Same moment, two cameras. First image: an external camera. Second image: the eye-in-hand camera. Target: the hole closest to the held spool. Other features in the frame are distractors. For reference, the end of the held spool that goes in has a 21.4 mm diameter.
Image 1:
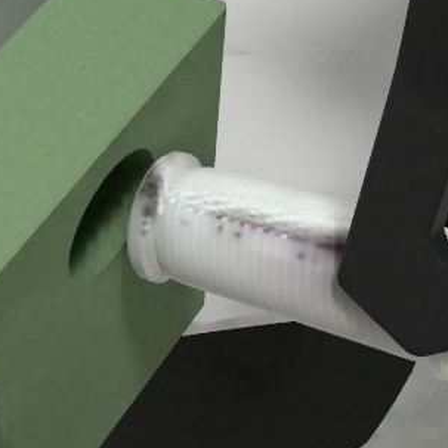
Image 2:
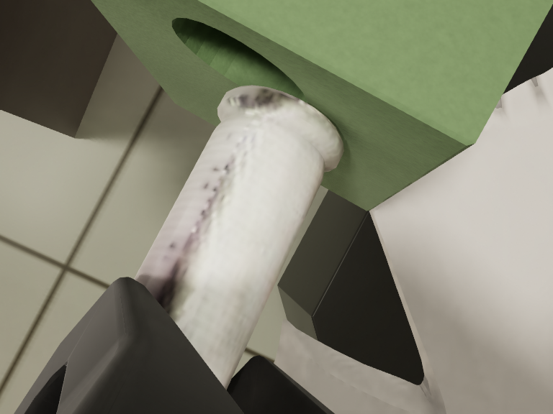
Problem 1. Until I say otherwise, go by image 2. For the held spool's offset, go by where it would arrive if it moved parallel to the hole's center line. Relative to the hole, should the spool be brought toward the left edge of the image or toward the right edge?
It should be brought toward the left edge.
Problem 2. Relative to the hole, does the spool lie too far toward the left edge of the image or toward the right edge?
It lies too far toward the right edge.
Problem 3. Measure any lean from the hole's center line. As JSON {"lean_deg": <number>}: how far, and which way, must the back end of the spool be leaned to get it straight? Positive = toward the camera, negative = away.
{"lean_deg": -13.4}
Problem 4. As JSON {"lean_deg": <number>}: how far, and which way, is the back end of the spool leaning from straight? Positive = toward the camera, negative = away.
{"lean_deg": 13.4}
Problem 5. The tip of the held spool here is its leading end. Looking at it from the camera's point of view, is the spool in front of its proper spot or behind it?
behind
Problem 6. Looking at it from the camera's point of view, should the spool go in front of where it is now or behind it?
front
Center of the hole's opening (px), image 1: [112, 216]
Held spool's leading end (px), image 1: [158, 214]
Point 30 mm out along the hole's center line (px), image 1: [290, 313]
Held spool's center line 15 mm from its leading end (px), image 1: [244, 238]
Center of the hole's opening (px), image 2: [239, 66]
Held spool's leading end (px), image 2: [284, 123]
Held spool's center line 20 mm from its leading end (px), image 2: [233, 230]
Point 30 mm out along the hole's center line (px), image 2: [137, 239]
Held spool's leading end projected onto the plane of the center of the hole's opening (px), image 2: [292, 109]
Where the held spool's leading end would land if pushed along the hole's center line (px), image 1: [144, 207]
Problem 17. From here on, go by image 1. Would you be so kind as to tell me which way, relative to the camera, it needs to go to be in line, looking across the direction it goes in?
Toward the camera
